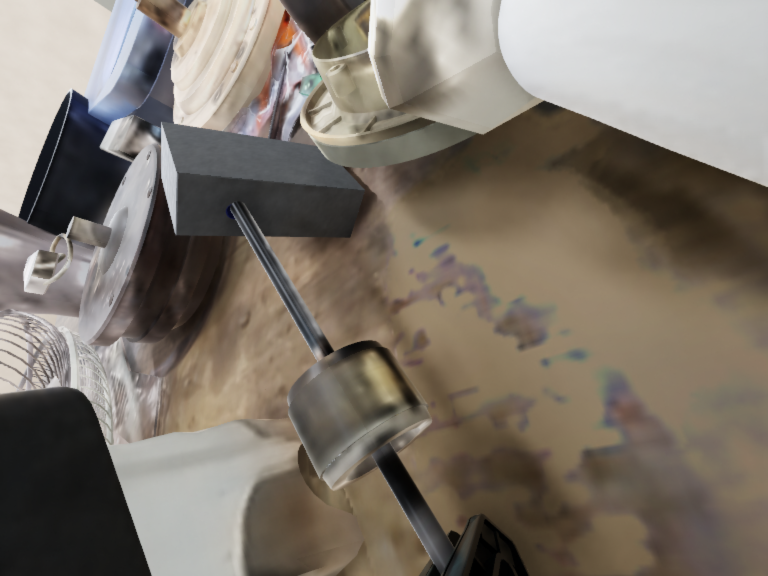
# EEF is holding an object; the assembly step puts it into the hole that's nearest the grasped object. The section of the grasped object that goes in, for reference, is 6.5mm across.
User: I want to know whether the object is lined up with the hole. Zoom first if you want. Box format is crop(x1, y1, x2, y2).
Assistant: crop(180, 160, 280, 260)
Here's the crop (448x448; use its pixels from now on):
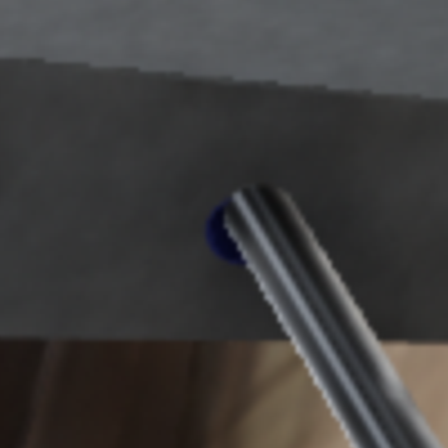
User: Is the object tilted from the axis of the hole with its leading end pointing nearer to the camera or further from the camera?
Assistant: Nearer
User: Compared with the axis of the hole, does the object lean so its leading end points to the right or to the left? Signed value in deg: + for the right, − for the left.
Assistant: -4
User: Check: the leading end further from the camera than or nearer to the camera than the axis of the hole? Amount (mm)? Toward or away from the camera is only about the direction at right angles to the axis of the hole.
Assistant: Nearer, 7 mm
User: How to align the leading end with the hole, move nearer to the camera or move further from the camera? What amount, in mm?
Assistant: Further, 7 mm
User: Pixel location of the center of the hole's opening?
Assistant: (246, 230)
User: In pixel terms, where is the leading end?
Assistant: (254, 205)
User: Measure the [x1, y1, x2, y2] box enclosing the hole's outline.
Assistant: [208, 197, 284, 262]
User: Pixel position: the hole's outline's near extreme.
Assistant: (232, 199)
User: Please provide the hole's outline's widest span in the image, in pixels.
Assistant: 76 px
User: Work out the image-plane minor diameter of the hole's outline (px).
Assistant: 64 px
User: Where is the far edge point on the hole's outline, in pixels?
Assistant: (260, 260)
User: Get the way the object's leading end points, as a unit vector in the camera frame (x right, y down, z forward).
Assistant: [-0.54, -0.71, 0.46]
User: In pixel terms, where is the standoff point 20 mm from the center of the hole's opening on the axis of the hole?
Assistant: (294, 334)
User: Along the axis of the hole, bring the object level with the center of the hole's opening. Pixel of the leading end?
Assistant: (236, 167)
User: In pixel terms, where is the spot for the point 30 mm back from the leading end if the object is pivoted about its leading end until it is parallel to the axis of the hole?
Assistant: (334, 374)
